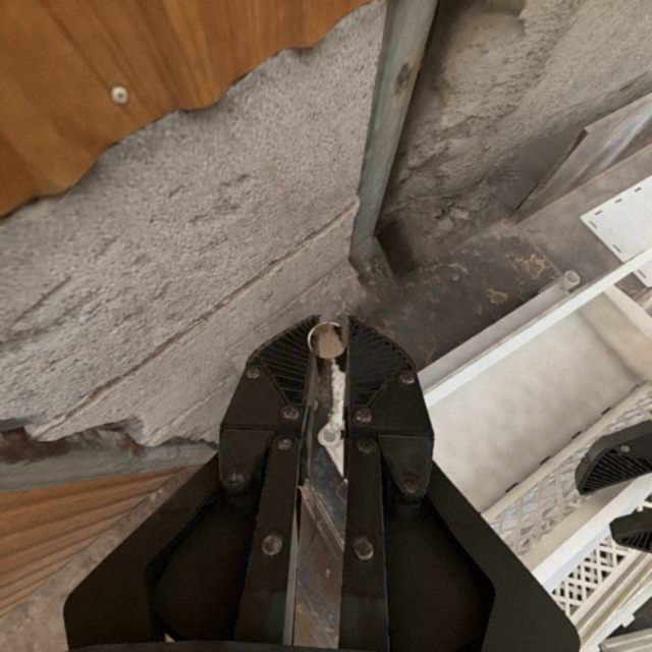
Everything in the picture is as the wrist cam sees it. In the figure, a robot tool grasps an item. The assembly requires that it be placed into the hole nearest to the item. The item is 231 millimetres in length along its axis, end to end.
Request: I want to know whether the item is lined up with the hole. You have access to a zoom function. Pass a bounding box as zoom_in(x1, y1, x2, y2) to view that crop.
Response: zoom_in(290, 370, 400, 480)
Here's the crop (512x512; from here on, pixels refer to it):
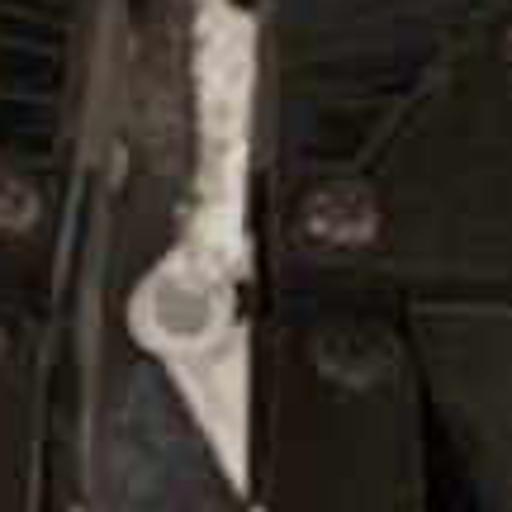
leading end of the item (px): [202, 257]
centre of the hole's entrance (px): [188, 300]
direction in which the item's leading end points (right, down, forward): [0.03, 0.41, 0.91]
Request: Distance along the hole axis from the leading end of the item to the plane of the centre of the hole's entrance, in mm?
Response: Can't tell exactly when looking along the axis: roughly 0 to 20 mm. A side view would settle it.
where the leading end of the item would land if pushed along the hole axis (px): [198, 260]
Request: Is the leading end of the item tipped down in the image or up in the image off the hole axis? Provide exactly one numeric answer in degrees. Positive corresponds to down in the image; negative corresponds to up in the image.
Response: 3
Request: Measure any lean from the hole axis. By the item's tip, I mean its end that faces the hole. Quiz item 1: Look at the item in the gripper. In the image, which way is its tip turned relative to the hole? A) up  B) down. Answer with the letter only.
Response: B
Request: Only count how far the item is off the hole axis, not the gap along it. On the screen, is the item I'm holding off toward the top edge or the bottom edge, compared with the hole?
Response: top
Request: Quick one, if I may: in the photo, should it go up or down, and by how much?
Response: Down, 9 mm
